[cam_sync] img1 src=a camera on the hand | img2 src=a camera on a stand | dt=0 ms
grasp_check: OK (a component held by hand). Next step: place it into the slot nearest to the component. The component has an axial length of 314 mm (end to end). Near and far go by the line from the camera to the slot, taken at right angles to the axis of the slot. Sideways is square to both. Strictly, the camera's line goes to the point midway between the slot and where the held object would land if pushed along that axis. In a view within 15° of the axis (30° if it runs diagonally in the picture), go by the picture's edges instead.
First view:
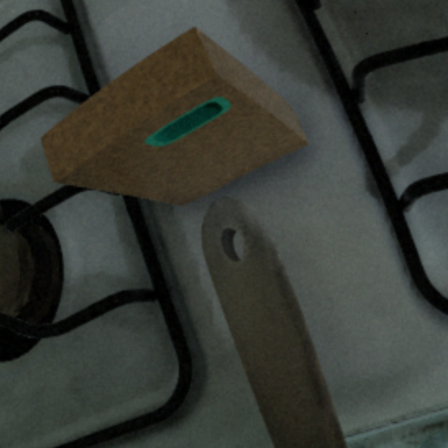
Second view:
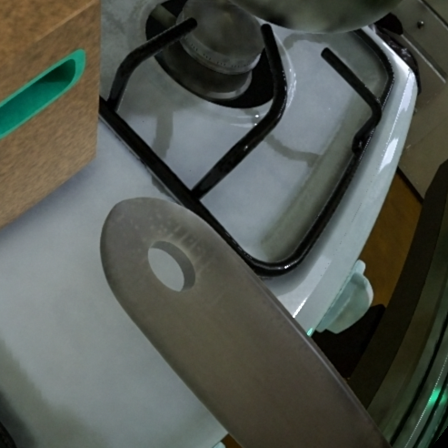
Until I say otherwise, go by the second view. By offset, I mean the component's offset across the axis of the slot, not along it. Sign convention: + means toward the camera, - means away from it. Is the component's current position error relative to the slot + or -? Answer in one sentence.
The error is -.
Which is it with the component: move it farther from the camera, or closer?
Move it closer to the camera, 4 mm.
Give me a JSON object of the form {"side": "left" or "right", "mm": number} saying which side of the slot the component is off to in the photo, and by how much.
{"side": "left", "mm": 2}
